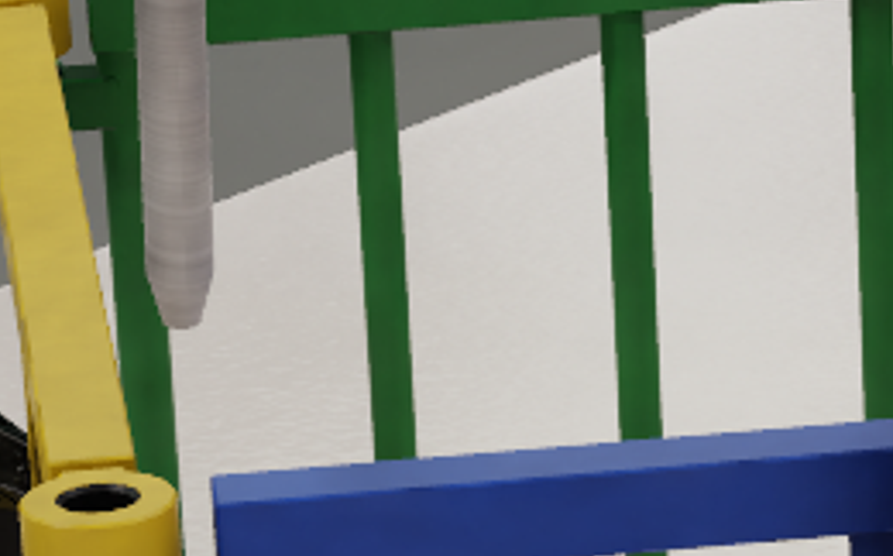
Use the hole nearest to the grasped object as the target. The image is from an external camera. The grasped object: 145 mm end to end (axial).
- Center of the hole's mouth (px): (98, 497)
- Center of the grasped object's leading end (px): (182, 319)
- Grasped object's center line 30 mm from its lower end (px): (170, 16)
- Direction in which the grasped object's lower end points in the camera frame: [0.01, 0.85, 0.53]
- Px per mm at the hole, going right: 11.3
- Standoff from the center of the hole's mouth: 15.9 mm
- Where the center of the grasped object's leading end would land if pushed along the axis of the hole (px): (194, 490)
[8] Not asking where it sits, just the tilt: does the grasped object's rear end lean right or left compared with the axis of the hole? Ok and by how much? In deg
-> Right, 1 degree
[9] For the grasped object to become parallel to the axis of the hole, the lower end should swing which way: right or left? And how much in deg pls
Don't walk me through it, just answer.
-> Right, 1 degree
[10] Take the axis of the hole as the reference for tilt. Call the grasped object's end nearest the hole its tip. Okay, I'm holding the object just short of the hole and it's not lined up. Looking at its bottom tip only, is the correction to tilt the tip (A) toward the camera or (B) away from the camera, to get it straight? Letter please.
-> A
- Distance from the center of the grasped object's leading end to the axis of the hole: 8.5 mm
